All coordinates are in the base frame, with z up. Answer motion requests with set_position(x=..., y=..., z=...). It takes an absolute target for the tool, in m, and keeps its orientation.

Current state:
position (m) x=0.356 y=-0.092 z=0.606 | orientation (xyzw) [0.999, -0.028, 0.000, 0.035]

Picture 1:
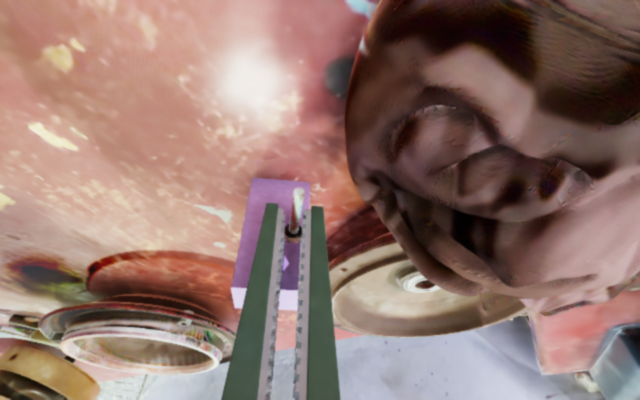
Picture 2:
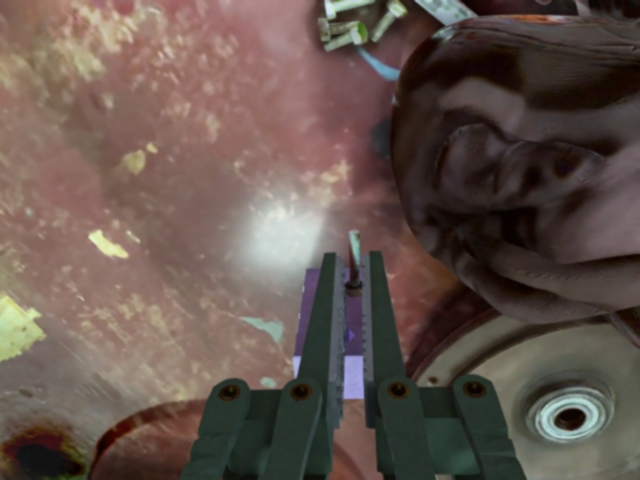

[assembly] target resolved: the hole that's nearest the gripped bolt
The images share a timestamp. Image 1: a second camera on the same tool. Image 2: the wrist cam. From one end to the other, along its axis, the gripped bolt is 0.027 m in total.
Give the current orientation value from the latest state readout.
[0.999, -0.028, 0.000, 0.035]

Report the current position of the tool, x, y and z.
x=0.356 y=-0.092 z=0.606
